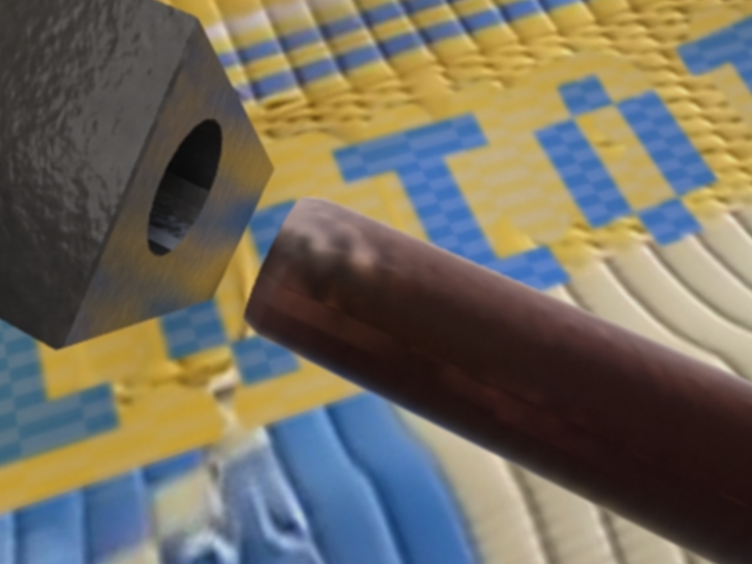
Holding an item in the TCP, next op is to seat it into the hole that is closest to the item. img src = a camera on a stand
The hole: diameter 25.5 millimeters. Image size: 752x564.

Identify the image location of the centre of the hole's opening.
[187, 191]
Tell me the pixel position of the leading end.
[274, 260]
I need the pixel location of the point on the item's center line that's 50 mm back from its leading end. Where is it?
[624, 423]
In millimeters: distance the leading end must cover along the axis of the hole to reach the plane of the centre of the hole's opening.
20.5 mm
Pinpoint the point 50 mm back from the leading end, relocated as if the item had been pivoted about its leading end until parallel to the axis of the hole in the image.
[614, 427]
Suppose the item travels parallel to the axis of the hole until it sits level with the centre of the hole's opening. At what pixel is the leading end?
[155, 201]
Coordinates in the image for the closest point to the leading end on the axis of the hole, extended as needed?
[291, 241]
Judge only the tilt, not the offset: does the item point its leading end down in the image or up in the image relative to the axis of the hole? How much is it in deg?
down, 1.2 degrees
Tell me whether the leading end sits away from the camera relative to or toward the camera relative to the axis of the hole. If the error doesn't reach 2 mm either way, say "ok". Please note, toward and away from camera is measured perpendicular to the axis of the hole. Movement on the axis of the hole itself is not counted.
toward
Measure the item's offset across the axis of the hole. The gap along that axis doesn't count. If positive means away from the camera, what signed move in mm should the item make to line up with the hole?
+11.5 mm
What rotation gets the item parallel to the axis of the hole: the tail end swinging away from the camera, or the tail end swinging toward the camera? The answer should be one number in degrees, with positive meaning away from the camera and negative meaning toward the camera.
+1.3
